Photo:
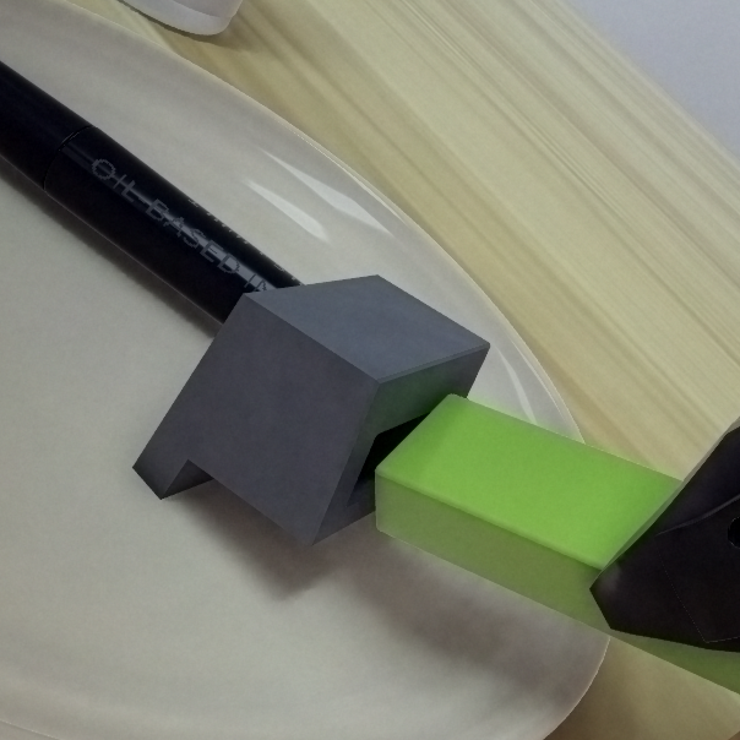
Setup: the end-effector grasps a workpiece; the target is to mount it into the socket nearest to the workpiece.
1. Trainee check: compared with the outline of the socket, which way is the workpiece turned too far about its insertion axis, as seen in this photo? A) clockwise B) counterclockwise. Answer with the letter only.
B
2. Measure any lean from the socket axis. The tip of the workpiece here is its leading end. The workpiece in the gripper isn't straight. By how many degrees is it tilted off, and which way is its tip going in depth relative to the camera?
6°, tip away from the camera
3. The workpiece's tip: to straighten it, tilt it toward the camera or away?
Toward, by 6°.
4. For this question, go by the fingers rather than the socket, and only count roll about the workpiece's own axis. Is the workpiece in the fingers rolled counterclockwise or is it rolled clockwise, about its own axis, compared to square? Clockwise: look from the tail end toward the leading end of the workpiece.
Counterclockwise
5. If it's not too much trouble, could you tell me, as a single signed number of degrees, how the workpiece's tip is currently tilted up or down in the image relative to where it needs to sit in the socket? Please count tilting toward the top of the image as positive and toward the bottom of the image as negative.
-10°
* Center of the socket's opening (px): (399, 453)
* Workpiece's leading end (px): (412, 458)
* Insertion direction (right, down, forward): [-0.80, -0.53, 0.28]
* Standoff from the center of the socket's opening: 2 mm
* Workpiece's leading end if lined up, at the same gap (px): (410, 460)
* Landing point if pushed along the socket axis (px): (401, 451)
